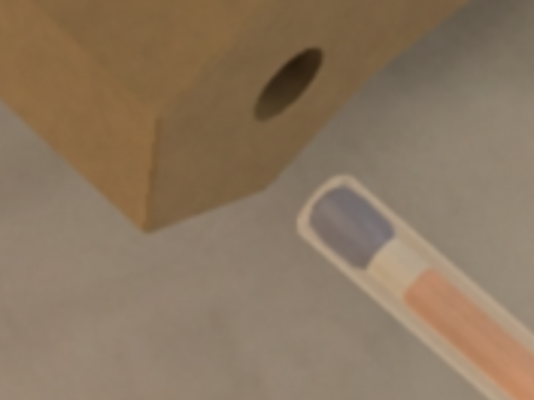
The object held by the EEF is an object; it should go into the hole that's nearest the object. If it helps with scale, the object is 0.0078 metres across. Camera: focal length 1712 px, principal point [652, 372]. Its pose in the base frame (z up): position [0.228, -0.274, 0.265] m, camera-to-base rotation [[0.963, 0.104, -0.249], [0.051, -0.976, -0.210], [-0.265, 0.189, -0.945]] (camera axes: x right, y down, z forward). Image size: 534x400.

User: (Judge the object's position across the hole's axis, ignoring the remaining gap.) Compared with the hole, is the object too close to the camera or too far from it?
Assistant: Too close

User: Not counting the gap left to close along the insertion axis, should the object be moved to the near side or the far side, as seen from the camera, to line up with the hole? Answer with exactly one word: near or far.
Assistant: far

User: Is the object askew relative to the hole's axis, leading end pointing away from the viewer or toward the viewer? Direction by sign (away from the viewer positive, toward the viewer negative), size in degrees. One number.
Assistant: -1

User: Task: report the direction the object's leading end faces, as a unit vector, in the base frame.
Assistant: [-0.81, 0.59, 0.02]

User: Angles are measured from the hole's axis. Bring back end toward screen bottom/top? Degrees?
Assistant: Toward screen bottom, 2°

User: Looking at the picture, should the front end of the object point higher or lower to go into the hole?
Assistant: higher

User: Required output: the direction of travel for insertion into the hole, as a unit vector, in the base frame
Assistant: [-0.80, 0.60, 0.00]

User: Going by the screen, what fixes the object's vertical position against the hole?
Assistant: Bring it higher
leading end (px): [319, 200]
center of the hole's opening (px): [288, 84]
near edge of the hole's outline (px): [276, 72]
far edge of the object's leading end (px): [327, 206]
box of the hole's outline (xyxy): [253, 47, 323, 121]
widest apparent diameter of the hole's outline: 96 px
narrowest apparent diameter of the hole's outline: 33 px
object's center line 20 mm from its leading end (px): [468, 328]
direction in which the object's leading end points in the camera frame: [-0.76, -0.65, 0.06]
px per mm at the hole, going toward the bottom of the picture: 9.7
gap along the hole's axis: 11 mm
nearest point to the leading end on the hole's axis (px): [367, 156]
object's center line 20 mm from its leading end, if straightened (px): [464, 332]
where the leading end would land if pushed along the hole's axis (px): [240, 127]
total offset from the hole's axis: 7 mm
